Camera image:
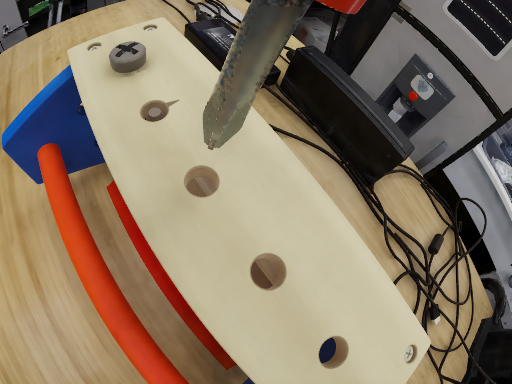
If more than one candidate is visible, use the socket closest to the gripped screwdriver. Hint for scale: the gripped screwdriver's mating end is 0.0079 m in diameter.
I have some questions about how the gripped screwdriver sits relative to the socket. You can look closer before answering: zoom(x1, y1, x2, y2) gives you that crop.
zoom(130, 70, 290, 230)
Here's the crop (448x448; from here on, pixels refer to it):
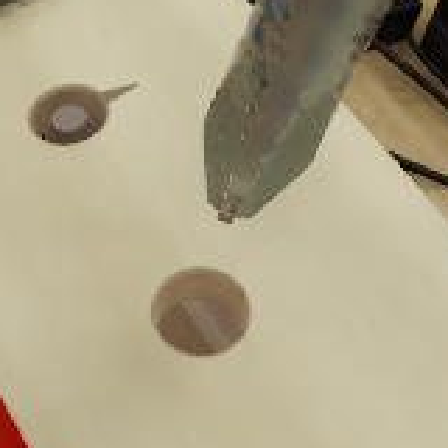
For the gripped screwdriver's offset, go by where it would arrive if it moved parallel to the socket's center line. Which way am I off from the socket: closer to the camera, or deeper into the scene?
Deeper into the scene.
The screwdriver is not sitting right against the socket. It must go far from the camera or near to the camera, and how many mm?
Near to the camera, by 3.2 mm.
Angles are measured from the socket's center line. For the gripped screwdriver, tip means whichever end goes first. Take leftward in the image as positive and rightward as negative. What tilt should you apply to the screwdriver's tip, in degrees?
-9°
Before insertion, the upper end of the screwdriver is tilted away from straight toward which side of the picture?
Right
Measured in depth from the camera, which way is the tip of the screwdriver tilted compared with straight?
Toward the camera
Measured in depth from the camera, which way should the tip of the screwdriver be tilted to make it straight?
Away from the camera
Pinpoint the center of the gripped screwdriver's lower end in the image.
(229, 208)
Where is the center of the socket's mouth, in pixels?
(201, 310)
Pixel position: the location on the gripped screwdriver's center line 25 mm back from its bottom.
(306, 34)
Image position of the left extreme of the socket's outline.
(155, 304)
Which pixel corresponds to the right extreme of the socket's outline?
(247, 315)
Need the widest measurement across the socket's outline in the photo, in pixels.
92 px
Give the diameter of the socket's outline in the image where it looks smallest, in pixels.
82 px
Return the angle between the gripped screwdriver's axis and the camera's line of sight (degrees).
40 deg
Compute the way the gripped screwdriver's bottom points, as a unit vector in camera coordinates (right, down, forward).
[-0.39, 0.44, 0.81]
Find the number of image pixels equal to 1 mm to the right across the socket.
7.6
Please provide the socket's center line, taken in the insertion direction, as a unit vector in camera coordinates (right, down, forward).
[-0.24, 0.40, 0.88]
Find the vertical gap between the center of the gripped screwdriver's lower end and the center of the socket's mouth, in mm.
19.1 mm
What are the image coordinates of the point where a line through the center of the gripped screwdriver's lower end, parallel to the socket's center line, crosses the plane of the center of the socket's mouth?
(216, 290)
